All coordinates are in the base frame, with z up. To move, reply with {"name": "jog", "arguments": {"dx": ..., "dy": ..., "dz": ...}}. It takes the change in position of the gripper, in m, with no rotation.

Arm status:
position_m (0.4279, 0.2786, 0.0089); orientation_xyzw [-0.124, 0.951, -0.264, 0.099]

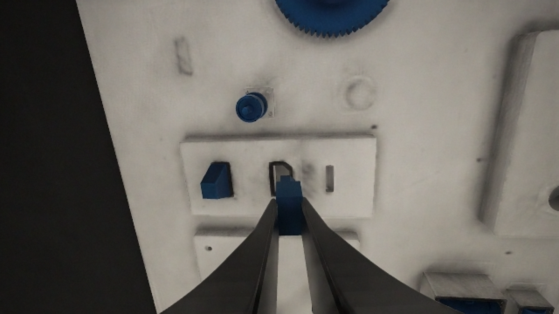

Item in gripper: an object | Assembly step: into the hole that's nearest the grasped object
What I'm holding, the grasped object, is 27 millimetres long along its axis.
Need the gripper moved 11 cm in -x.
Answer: {"name": "jog", "arguments": {"dx": -0.1100, "dy": 0.0000, "dz": 0.0000}}
